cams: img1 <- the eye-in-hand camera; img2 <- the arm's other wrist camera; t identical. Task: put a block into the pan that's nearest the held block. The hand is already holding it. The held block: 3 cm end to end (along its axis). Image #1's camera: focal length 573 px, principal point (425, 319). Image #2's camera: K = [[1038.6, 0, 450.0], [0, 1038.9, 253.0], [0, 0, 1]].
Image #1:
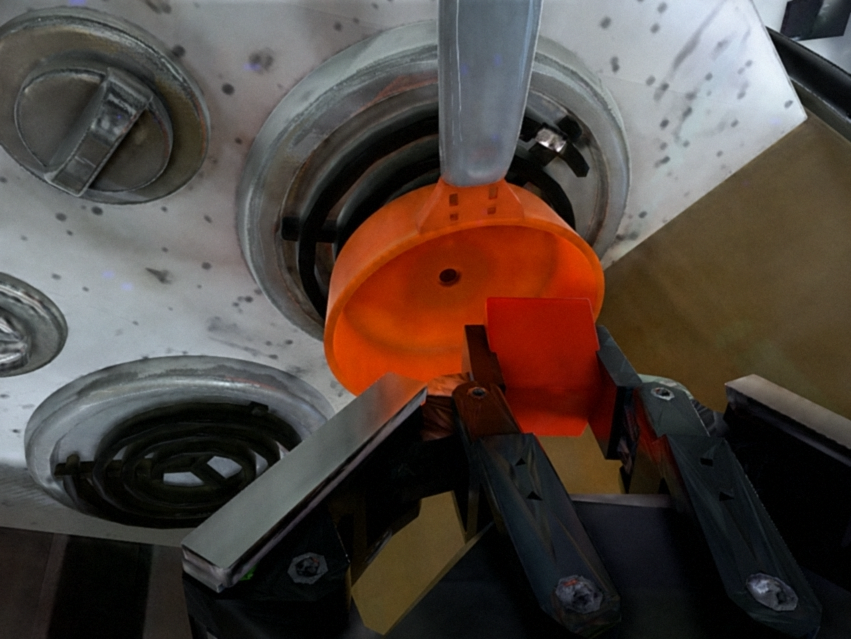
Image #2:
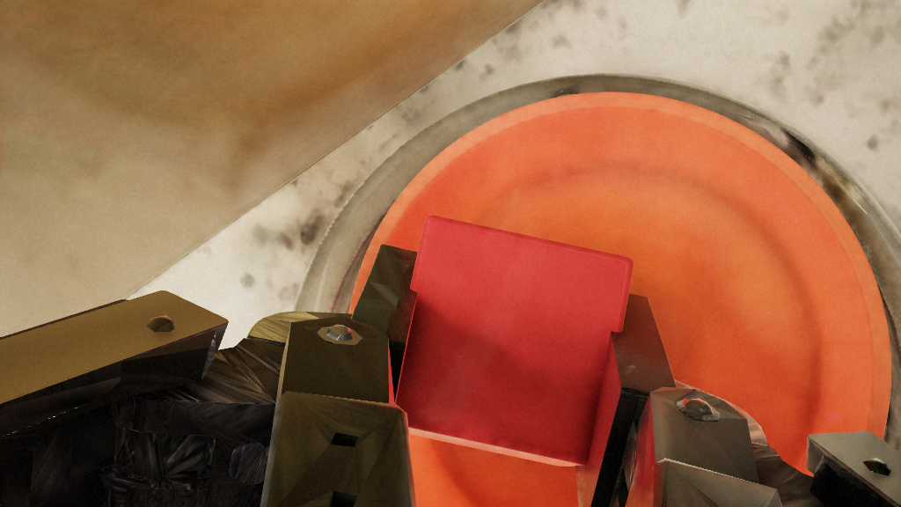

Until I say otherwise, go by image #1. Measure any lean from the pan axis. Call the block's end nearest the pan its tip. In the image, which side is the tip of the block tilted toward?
Right
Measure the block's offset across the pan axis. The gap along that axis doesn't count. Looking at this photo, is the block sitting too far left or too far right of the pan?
It's sitting too far right.
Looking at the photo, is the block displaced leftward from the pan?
No
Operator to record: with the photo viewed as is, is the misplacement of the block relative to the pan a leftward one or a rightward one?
Rightward
